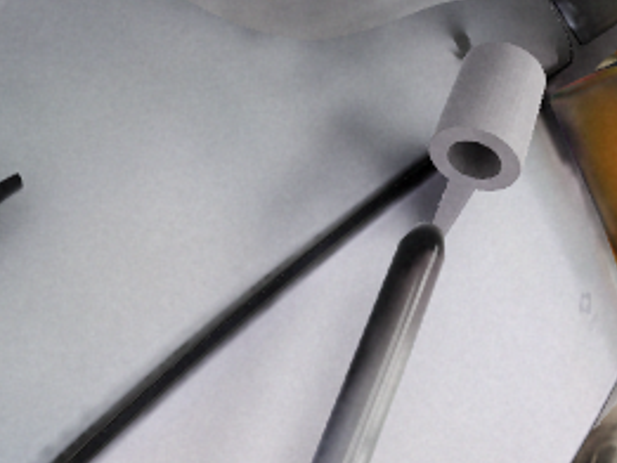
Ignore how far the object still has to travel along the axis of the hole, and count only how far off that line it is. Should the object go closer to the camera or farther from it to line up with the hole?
Closer

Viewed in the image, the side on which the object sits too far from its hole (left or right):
Left
